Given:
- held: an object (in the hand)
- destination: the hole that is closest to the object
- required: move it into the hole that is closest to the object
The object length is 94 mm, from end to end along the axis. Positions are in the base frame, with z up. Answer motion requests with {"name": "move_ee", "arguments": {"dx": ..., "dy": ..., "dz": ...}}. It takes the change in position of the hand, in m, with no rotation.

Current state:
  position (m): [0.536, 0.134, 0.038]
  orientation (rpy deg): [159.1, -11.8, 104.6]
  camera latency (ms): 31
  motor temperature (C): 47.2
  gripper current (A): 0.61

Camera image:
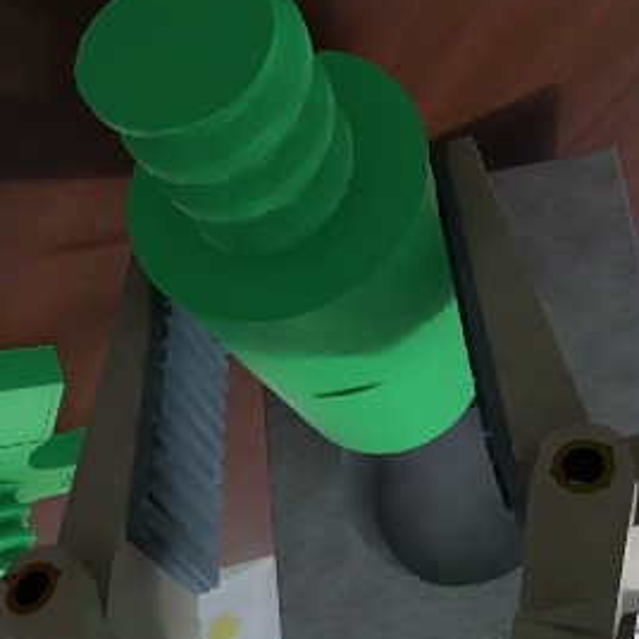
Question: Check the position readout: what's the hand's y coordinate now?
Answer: 0.134
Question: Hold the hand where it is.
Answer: {"name": "move_ee", "arguments": {"dx": 0.000, "dy": 0.000, "dz": 0.000}}
